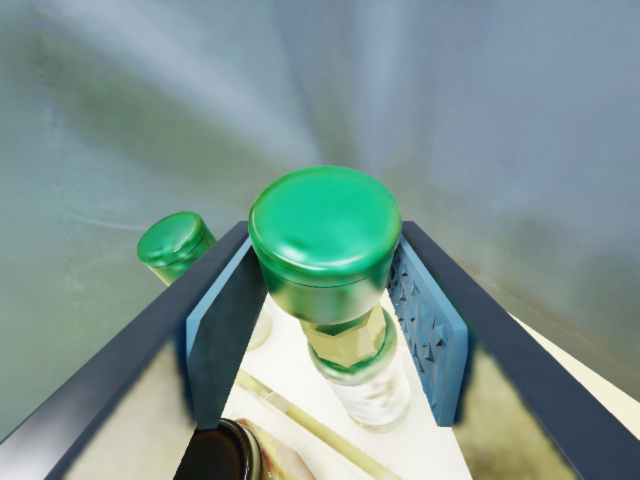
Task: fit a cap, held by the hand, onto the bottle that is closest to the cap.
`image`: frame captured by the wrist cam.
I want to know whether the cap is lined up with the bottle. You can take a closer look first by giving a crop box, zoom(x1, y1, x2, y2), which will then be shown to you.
zoom(200, 180, 430, 410)
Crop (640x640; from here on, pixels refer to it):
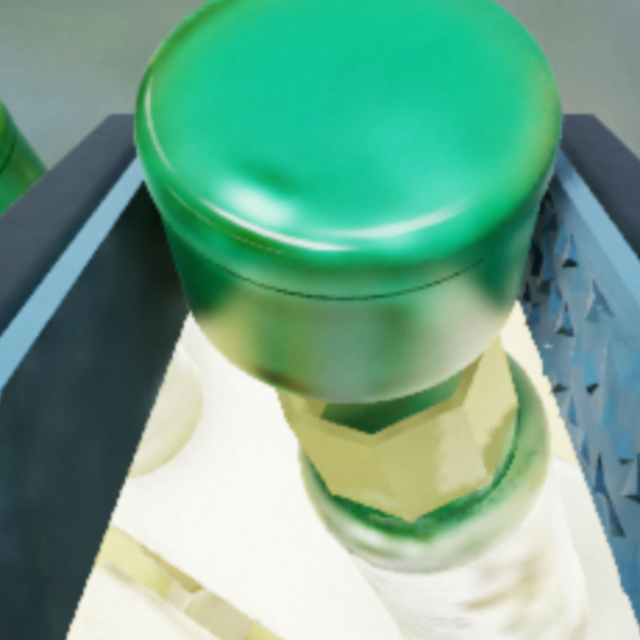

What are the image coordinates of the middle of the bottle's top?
[374, 334]

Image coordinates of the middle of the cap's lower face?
[350, 246]

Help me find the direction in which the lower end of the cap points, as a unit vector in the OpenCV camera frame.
[0.03, 0.65, 0.76]

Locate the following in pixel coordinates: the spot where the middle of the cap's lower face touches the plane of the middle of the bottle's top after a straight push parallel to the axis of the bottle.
[396, 354]

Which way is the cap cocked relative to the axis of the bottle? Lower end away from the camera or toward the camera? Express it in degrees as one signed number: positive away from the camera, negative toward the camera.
9

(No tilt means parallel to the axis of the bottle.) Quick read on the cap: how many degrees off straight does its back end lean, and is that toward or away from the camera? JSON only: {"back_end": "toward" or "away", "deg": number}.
{"back_end": "toward", "deg": 9}

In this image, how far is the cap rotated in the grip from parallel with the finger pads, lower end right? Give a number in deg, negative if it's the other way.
1

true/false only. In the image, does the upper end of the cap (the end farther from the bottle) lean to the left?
false

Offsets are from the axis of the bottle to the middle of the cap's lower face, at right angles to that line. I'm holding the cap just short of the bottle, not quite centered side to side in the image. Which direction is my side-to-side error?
Rightward.

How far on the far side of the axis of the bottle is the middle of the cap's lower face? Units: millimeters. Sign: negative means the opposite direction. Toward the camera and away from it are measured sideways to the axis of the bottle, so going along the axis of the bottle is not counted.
-4.0

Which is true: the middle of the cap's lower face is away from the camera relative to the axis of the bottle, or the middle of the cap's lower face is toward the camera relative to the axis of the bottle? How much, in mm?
4.0 mm toward
